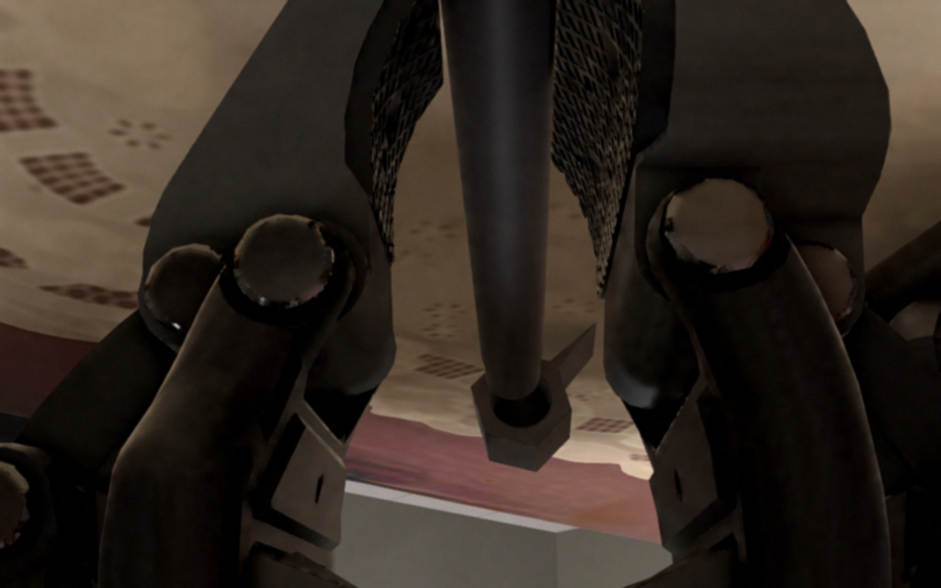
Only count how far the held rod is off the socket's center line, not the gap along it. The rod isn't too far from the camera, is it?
No, it isn't.

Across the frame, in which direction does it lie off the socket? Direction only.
left

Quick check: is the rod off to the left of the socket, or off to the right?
It's off to the left.

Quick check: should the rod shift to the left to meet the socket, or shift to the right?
It should shift to the right.
